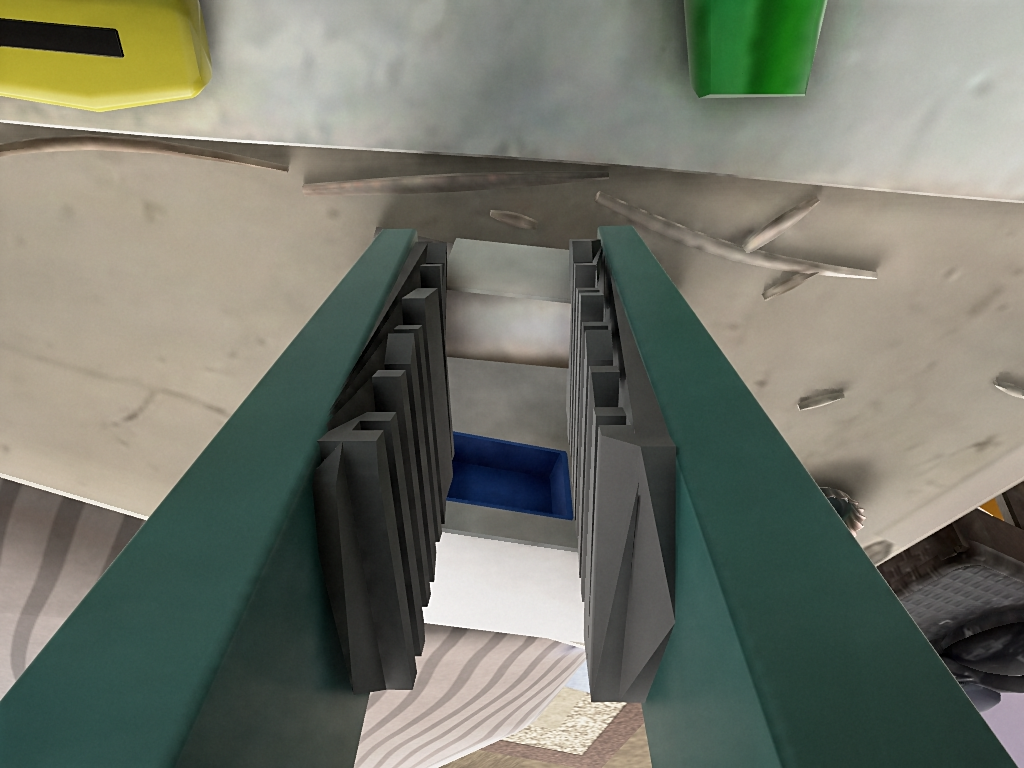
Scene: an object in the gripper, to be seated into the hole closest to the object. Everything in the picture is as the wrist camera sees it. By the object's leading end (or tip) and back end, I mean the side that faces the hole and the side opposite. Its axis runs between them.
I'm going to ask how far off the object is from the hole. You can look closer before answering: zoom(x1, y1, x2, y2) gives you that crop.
zoom(240, 190, 690, 640)
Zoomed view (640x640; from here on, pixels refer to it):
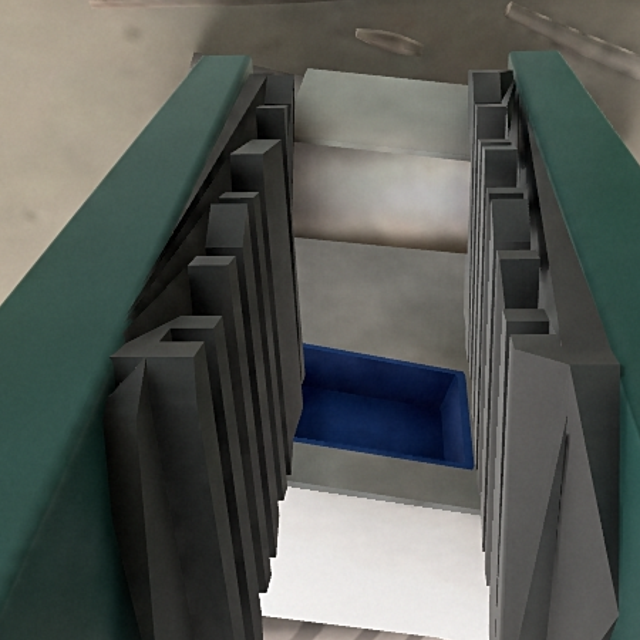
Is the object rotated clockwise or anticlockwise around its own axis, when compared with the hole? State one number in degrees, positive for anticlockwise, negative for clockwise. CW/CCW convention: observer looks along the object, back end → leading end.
-8
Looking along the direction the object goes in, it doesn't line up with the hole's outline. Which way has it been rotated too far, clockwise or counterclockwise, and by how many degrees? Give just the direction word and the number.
clockwise 8
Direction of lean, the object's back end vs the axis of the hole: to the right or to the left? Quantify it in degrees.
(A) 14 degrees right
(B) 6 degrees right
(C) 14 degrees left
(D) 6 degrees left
C
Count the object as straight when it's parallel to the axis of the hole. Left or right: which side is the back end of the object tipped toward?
Left
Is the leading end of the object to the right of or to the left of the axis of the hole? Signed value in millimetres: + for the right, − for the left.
-5.0
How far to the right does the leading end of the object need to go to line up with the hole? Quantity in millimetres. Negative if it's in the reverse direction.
5.0
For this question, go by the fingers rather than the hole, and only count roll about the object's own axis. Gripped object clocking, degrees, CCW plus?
-8°
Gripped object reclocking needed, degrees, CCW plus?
+8°
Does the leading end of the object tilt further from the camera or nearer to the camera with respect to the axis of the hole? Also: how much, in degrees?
Further, 5 degrees
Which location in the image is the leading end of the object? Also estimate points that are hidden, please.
(389, 207)
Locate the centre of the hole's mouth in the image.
(372, 402)
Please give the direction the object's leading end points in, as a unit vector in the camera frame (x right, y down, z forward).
[-0.01, 0.73, 0.68]
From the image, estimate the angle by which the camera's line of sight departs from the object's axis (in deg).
51 degrees
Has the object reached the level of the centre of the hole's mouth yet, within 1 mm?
No
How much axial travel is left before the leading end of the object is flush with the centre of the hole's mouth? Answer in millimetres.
25.6 mm
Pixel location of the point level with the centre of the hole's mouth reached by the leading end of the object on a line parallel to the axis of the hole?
(326, 393)
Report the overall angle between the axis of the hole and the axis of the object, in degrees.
15 degrees
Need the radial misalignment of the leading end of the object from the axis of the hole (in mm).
5.1 mm
